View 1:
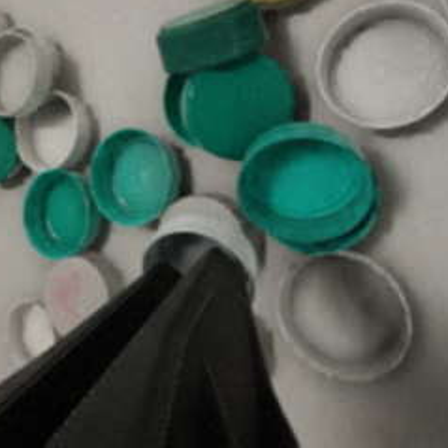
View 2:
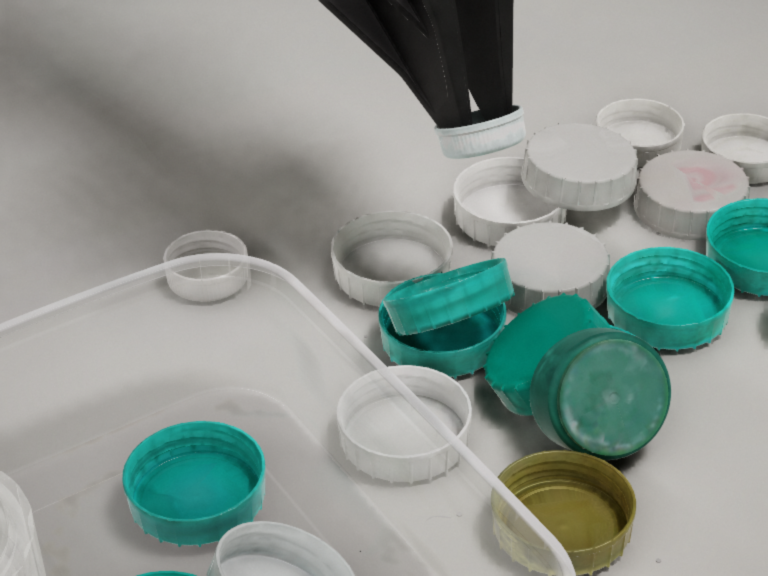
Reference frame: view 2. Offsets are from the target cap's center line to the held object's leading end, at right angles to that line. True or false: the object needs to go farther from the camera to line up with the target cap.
True
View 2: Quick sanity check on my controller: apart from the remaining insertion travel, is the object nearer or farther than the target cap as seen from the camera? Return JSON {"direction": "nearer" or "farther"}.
{"direction": "nearer"}
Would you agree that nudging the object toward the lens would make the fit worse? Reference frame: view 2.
Yes
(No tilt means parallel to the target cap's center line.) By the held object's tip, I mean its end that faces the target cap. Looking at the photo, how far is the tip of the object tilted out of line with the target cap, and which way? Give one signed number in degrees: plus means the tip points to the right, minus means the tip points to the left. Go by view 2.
-5.4°
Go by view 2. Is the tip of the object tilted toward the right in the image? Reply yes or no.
no
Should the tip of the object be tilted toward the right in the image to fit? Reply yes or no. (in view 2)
yes
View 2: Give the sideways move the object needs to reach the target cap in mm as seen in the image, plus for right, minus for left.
-25 mm
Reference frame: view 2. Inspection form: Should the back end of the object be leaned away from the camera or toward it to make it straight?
The back end should be leaned 7.7° away from the camera.
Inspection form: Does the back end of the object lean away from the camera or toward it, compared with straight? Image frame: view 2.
The back end leans 7.7° toward the camera.
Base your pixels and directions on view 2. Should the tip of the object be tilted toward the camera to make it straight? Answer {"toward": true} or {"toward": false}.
{"toward": true}
